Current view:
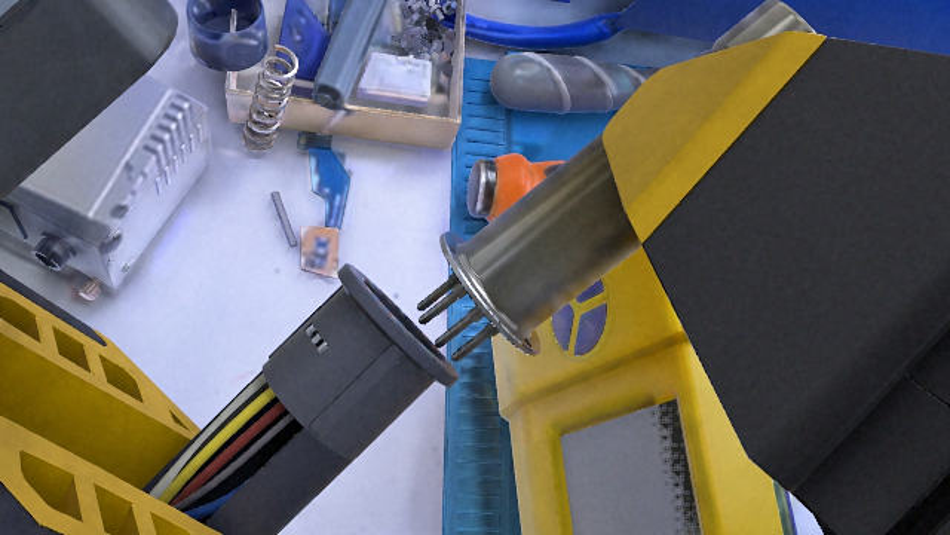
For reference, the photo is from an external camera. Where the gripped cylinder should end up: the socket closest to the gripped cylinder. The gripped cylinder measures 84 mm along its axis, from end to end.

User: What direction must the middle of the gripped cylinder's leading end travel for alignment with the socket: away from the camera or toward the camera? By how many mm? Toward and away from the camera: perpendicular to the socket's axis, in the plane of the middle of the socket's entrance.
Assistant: Can't tell exactly from this view: somewhere between 13 mm toward and 4 mm away. A closer look or another angle would help.
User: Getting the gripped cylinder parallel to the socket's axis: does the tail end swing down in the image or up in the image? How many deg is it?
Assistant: 5.7° up
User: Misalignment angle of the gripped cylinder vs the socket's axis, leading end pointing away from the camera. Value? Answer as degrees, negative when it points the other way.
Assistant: 12.7
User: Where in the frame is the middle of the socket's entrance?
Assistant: (403, 320)
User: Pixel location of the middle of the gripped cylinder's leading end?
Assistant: (437, 334)
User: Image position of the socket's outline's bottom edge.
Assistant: (443, 361)
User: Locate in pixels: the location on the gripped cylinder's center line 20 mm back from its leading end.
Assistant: (518, 270)
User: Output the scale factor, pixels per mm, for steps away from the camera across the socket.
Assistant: 0.4
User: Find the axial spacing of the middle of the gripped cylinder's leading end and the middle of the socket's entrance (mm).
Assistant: 2
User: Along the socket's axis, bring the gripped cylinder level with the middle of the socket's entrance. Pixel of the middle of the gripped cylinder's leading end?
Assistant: (428, 343)
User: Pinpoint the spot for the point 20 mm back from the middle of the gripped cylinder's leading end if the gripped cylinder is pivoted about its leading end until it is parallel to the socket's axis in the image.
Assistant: (512, 261)
